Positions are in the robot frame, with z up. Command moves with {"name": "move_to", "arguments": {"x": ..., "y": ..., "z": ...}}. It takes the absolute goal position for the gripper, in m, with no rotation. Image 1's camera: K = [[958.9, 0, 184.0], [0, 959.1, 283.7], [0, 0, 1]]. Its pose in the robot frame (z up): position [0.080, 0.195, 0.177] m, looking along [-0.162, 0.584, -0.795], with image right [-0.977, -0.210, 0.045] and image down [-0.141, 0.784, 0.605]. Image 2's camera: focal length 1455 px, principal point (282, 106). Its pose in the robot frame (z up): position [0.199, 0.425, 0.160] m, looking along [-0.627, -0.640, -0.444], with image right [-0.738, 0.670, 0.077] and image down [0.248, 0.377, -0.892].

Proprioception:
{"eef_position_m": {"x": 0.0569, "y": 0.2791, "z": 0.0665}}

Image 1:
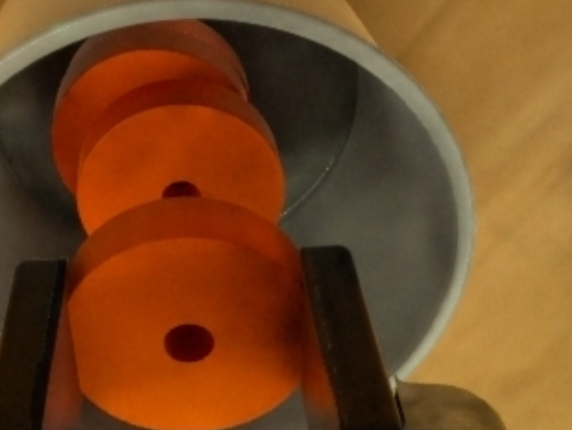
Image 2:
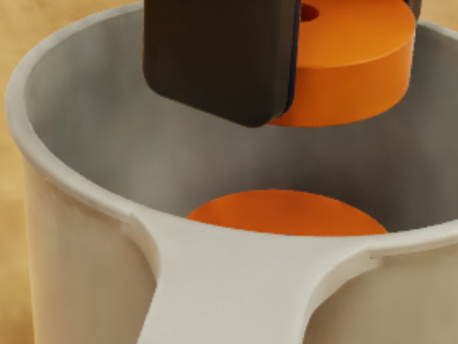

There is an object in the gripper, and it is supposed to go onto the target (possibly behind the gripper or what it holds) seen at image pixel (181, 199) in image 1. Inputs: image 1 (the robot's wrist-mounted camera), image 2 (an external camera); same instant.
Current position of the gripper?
{"x": 0.0569, "y": 0.2791, "z": 0.0665}
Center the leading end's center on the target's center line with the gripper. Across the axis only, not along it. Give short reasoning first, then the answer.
Now at {"x": 0.0569, "y": 0.2791, "z": 0.0665}
Move by {"x": -0.0008, "y": 0.0018, "z": 0.0000}
x: 0.0569 - 0.0008 = 0.0561
y: 0.2791 + 0.0018 = 0.2809
z: 0.0665 + 0.0000 = 0.0665
=> {"name": "move_to", "arguments": {"x": 0.0561, "y": 0.2809, "z": 0.0665}}
